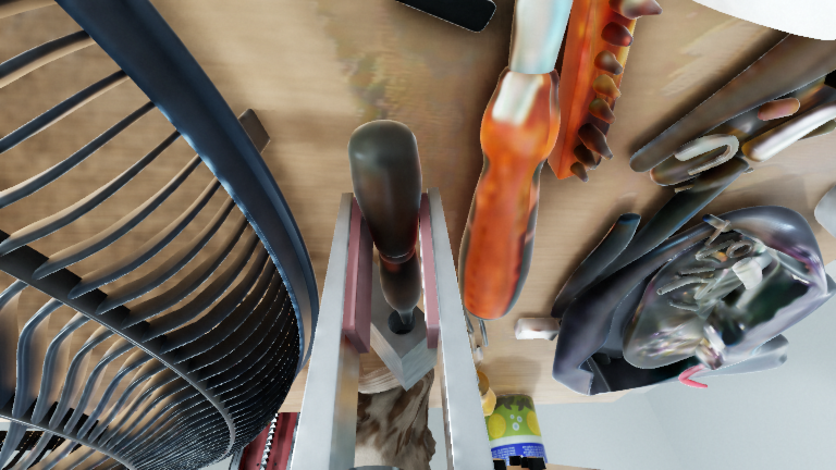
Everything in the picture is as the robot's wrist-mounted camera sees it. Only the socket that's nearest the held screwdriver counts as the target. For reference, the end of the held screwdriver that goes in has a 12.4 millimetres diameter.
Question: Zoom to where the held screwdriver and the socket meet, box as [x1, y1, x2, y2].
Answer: [360, 270, 470, 380]
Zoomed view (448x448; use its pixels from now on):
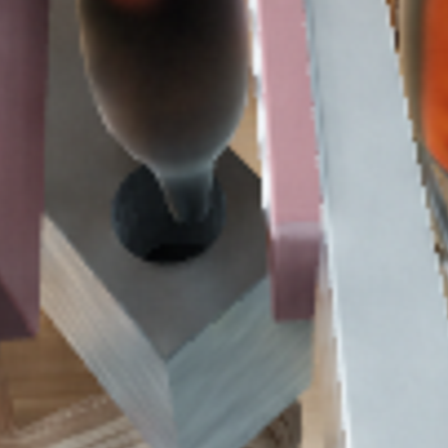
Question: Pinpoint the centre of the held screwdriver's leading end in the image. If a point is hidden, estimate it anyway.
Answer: (190, 210)
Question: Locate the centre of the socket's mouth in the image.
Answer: (169, 209)
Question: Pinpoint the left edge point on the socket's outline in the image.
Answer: (110, 217)
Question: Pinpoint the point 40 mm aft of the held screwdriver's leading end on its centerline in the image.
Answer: (165, 26)
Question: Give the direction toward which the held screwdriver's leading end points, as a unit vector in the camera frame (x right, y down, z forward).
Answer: [0.03, 0.66, 0.75]
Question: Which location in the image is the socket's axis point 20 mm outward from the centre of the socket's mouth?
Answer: (157, 119)
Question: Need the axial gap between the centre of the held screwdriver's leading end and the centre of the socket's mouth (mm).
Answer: 0 mm
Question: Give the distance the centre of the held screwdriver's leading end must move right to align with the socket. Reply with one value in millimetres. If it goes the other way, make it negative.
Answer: -3
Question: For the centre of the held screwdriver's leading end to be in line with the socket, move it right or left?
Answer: Left
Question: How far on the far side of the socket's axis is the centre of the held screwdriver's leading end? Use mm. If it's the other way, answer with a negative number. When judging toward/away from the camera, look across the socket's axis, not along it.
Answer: -1
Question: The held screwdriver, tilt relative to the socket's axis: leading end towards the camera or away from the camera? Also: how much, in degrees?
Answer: Away, 2.9°
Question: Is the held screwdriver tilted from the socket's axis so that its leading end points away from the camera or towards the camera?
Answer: Away
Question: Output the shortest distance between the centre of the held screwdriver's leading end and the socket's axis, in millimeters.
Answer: 3 mm
